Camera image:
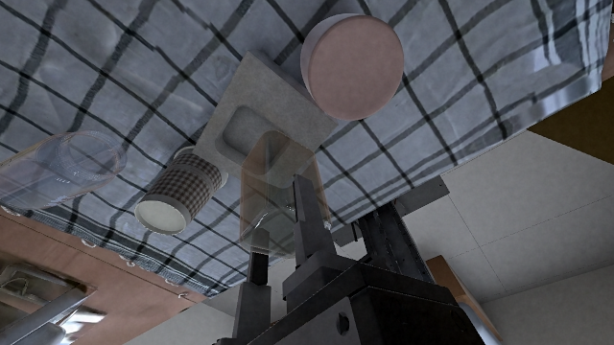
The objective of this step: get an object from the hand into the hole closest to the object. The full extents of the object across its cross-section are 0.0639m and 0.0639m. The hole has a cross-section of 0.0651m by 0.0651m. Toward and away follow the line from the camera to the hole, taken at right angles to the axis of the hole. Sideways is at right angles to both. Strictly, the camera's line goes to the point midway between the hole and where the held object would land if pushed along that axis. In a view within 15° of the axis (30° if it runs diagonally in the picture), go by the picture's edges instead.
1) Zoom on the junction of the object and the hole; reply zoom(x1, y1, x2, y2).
zoom(190, 40, 380, 230)
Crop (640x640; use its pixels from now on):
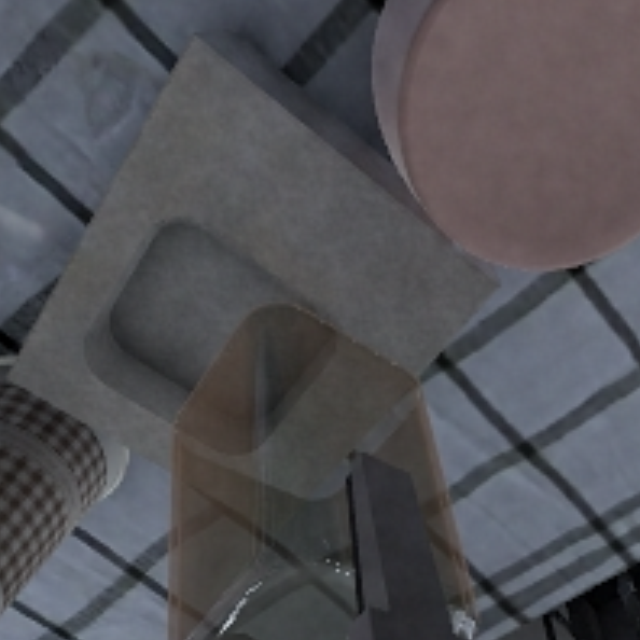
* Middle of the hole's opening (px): x=209, y=348
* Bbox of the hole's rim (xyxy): [69, 197, 353, 467]
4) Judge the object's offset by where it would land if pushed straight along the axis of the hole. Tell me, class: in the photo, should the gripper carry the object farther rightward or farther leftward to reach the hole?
It should carry it farther leftward.
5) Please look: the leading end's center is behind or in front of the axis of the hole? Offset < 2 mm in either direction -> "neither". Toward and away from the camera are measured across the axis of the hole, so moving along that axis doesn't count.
Behind
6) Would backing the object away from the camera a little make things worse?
Yes
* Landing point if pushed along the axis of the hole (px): x=302, y=398
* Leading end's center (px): x=299, y=413
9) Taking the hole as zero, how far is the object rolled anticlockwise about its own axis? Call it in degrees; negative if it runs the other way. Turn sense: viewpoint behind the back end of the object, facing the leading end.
1
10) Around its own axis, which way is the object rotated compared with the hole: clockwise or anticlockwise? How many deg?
1° anticlockwise
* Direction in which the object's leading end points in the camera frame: [-0.17, -0.62, 0.76]
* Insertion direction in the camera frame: [0.01, -0.54, 0.84]
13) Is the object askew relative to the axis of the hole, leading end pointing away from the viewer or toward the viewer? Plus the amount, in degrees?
2° toward
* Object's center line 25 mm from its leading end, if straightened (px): x=288, y=456
